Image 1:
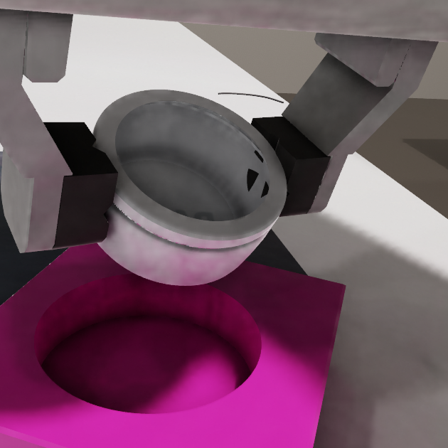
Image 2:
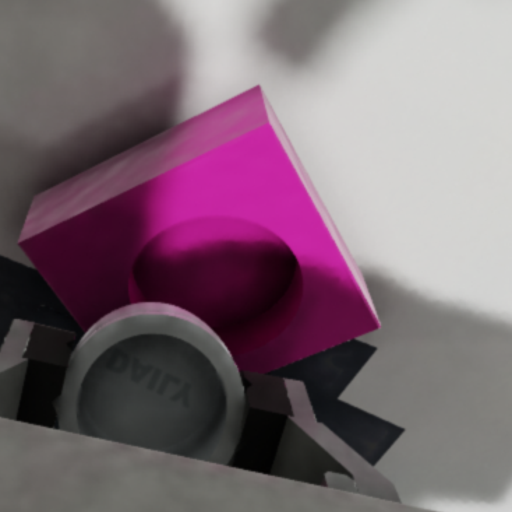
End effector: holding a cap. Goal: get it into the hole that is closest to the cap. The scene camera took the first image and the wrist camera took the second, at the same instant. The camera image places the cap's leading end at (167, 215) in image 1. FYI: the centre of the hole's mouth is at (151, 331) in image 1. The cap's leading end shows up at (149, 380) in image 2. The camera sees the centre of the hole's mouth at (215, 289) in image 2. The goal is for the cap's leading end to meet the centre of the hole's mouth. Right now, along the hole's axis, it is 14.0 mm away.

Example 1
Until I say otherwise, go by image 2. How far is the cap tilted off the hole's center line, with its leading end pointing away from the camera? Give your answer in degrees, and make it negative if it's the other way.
27
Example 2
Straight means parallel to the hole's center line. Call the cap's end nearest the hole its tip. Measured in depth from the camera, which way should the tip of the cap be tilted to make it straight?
Toward the camera
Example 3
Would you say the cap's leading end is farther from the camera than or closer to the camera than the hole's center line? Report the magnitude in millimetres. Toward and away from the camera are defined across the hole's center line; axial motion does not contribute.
16 mm farther
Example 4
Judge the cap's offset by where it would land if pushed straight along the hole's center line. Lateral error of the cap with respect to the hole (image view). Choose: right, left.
Left
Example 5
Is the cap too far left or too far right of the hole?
left
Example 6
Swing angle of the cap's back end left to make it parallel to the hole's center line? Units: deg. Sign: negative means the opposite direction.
4
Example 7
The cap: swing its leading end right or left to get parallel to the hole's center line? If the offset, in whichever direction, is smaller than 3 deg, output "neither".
right
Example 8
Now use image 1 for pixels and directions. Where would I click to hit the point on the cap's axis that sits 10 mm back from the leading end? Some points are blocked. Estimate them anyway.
(181, 186)
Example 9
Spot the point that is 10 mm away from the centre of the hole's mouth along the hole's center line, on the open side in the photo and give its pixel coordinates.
(154, 287)
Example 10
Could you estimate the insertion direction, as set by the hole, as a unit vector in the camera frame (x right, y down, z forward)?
[-0.12, 0.91, 0.39]
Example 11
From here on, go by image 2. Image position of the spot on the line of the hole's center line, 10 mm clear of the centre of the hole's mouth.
(217, 316)
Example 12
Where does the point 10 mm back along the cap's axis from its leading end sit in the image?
(150, 395)
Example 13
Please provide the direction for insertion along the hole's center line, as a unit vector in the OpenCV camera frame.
[0.03, -0.43, 0.90]
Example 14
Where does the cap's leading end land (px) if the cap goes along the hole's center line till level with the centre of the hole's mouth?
(151, 340)
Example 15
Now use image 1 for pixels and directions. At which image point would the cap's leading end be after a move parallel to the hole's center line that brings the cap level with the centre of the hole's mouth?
(162, 271)
